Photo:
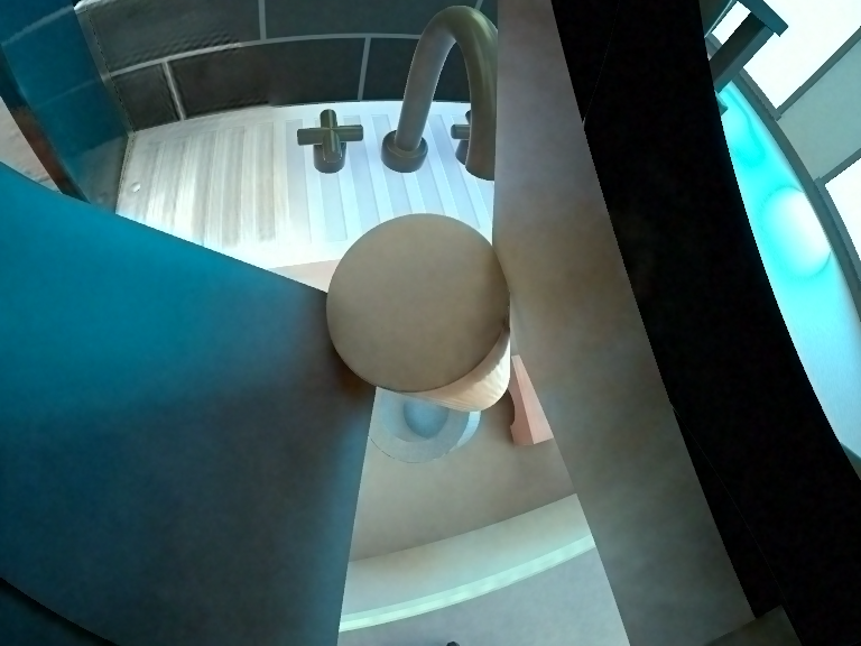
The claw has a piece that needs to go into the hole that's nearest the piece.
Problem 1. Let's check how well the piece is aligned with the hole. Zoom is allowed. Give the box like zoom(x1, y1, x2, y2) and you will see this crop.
zoom(300, 170, 650, 520)
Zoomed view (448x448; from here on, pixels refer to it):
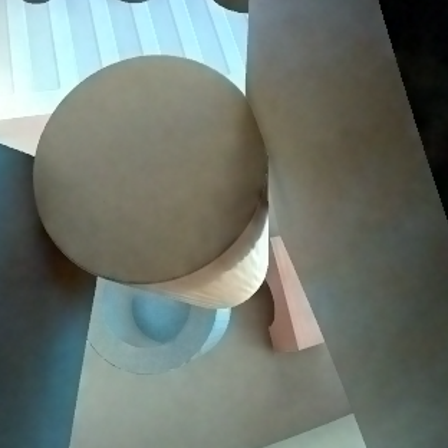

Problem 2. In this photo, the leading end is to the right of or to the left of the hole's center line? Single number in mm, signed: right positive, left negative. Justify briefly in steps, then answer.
Leading end at (217, 258), hole at (145, 302)
Gap along the axis ≈ 17.4 mm
Pushed straight in, it lands at (222, 265)
Its miss has a component of 77.6 px right
Scale that way ≈ 3.01 px/mm
Offset = 77.6 / 3.01 = 25.8 mm
=> +25.8

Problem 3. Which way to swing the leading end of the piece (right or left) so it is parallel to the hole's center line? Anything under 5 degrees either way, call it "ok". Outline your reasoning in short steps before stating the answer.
Leading end at (217, 258)
50 mm back along its center line: (192, 225)
If it were straight, that would be at (193, 228)
The difference has a component of 1.0 px left
At about 5.06 px/mm, that's 1.0 / 5.06 = 0.2 mm
Its back end leans asin(0.2 / 50) = 0° that way
=> ok

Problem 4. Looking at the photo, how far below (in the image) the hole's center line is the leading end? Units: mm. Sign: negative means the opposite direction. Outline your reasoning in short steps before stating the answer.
Leading end at (217, 258), hole at (145, 302)
Gap along the axis ≈ 17.4 mm
Pushed straight in, it lands at (222, 265)
Its miss has a component of 36.0 px toward the top of the picture
Scale that way ≈ 3.02 px/mm
Offset = 36.0 / 3.02 = 11.9 mm
=> -11.9
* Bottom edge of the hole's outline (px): (145, 348)
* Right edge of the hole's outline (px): (190, 302)
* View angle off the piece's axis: 9 degrees
